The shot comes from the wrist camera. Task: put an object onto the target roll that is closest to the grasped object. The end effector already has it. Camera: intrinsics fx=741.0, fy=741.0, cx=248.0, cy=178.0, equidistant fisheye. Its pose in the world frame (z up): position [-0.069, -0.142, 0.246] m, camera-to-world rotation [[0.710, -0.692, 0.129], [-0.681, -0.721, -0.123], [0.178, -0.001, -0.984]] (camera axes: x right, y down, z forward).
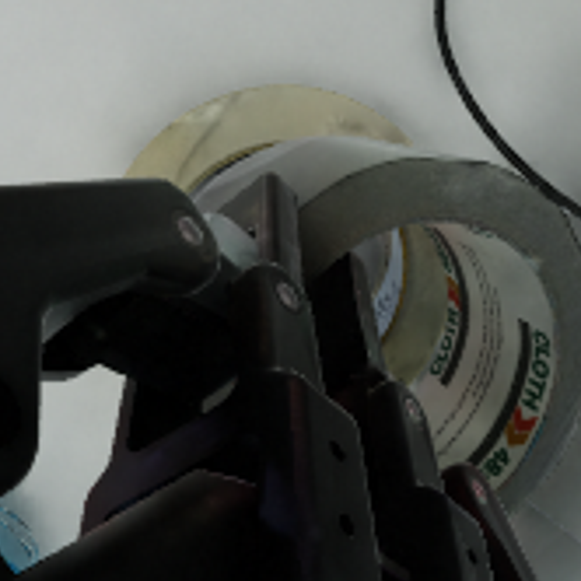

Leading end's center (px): (324, 327)
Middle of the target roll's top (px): (286, 272)
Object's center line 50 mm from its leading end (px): (417, 400)
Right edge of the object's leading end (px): (482, 309)
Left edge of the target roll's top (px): (94, 275)
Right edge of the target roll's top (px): (458, 266)
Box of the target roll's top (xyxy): [94, 84, 457, 449]
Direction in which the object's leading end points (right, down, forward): [-0.30, -0.14, 0.94]
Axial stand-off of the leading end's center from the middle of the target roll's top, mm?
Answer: Can't tell exactly from nearly end-on: about 13 to 37 mm. A side view would settle it.
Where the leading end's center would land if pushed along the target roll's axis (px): (294, 306)
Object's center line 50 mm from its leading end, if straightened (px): (391, 373)
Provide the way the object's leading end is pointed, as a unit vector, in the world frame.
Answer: [0.00, 0.19, -0.98]
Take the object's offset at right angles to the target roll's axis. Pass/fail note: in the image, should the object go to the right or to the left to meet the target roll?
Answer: To the left
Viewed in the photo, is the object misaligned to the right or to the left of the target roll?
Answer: Right
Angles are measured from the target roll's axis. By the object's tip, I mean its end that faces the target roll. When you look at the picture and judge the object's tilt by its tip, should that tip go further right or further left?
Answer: The tip should go further right.
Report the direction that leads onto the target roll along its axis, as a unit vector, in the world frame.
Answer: [0.00, 0.00, -1.00]
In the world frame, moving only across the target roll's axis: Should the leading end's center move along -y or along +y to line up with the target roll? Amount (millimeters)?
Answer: +y, 9.7 mm
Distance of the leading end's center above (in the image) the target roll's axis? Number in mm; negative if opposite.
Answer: -10.8
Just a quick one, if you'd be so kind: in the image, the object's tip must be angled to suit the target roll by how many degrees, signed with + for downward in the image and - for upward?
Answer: +8°
